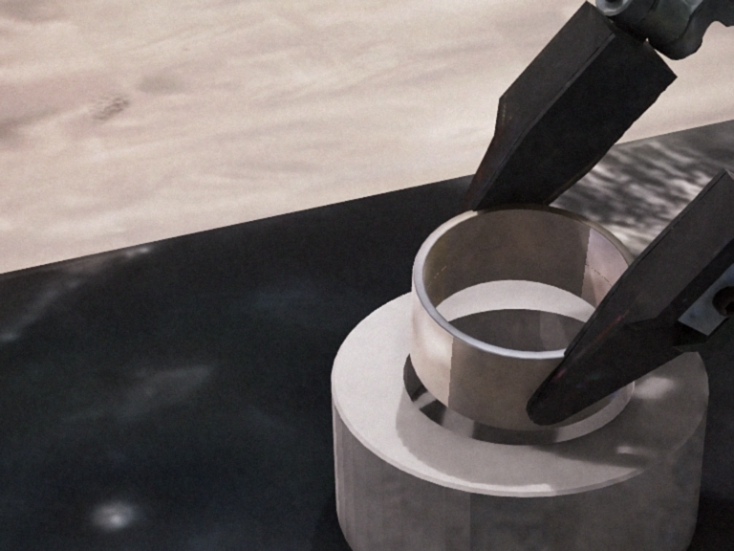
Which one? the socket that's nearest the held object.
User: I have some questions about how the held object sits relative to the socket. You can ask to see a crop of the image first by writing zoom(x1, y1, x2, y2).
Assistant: zoom(330, 160, 700, 530)
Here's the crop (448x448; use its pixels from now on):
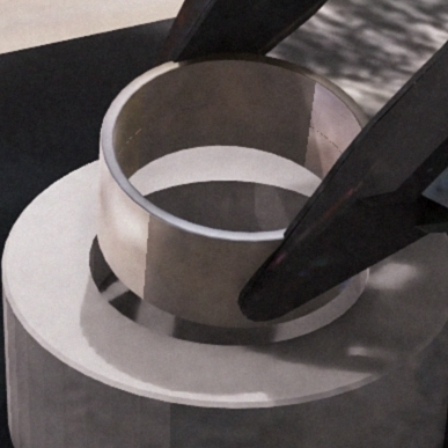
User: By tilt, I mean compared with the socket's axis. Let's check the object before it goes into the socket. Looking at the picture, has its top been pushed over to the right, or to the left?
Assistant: Right
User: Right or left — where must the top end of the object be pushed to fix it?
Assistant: It must be pushed to the left.
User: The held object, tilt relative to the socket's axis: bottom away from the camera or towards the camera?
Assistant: away
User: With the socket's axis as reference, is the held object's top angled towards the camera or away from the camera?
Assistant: towards
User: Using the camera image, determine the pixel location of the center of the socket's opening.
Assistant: (228, 258)
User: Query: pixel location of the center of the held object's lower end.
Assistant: (230, 229)
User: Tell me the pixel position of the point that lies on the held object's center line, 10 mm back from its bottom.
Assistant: (235, 185)
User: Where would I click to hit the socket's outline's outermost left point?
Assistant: (89, 254)
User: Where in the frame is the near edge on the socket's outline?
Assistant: (226, 345)
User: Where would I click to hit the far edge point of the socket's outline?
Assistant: (230, 180)
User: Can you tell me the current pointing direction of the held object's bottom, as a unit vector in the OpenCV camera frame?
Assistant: [-0.02, 0.73, 0.68]
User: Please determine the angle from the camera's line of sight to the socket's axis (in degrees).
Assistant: 54
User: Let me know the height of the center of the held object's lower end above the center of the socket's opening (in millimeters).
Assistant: 5.7
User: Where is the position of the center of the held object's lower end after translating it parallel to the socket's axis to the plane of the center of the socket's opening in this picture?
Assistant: (229, 257)
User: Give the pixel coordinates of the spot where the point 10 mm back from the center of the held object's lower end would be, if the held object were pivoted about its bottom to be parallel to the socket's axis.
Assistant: (231, 178)
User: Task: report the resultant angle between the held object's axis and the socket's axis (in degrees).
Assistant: 10
